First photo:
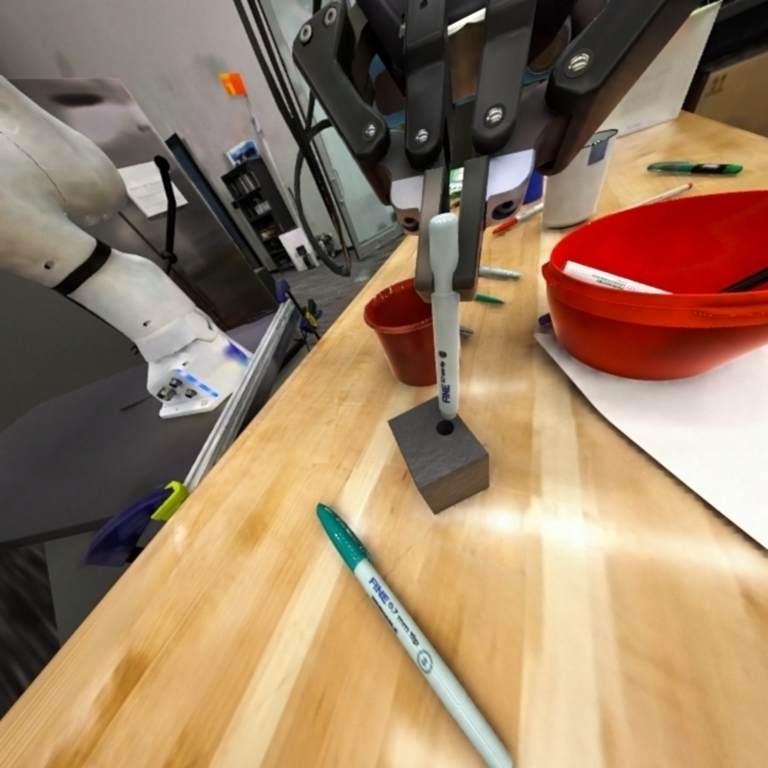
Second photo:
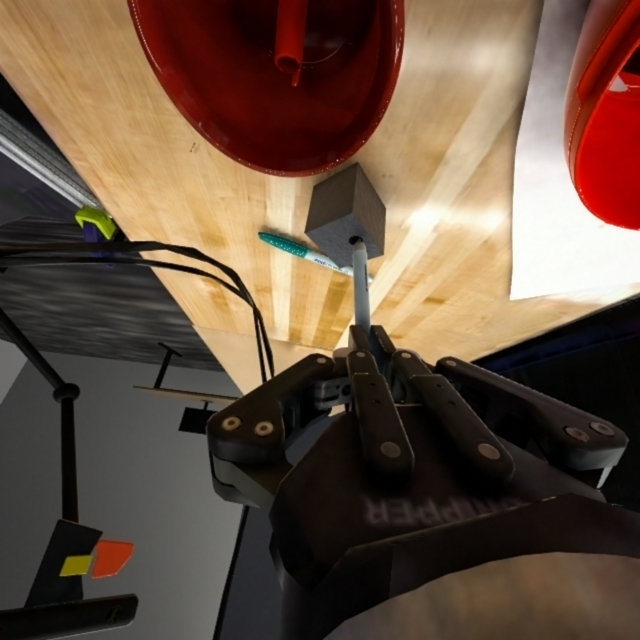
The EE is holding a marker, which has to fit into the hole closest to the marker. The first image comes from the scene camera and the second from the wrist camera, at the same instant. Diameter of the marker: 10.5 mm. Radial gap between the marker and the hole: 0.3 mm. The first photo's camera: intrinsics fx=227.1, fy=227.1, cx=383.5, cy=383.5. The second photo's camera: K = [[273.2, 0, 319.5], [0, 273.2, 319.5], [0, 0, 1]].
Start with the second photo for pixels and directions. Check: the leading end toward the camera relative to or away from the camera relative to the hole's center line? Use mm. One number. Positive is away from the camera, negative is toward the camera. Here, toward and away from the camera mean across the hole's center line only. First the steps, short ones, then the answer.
The second photo: leading end at (359, 238), hole at (355, 240)
The first photo: leading end at (449, 420), hole at (445, 427)
Let g be the gap along the axis, d the offset away from the second photo's camera, and s the offset to the right in the second photo
s ≈ 2.4 mm
In the second photo it looks -1.9 mm out along the axis: 0.75 g + 0.66 d = -1.9
In the first photo it looks 3.9 mm out along the axis: 0.53 g - 0.82 d - 0.23 s = 3.9
Solving: g = 1.4 mm, d = -4.5 mm
Answer: -4.5

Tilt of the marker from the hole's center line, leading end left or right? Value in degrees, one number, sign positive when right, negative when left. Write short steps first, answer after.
Leading end at (359, 238)
50 mm back along its center line: (361, 296)
If it were straight, that would be at (353, 296)
The difference has a component of 7.8 px right
At about 1.49 px/mm, that's 7.8 / 1.49 = 5.2 mm
Its back end leans asin(5.2 / 50) = 6° that way, so its leading end points left
Answer: -6

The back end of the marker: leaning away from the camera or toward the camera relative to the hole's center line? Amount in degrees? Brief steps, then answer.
Leading end at (359, 238)
50 mm back along its center line: (361, 296)
If it were straight, that would be at (353, 296)
The difference has a component of 0.1 px toward the camera
At about 0.75 px/mm, that's 0.1 / 0.75 = 0.1 mm
Its back end leans asin(0.1 / 50) = 0° that way
Answer: 0°
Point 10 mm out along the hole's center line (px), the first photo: (442, 418)
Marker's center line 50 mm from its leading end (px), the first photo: (447, 361)
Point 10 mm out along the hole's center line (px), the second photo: (354, 251)
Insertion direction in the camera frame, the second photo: [0.13, -0.90, 0.41]
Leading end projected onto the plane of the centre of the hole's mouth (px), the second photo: (359, 237)
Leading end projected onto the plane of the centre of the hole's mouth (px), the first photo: (449, 421)
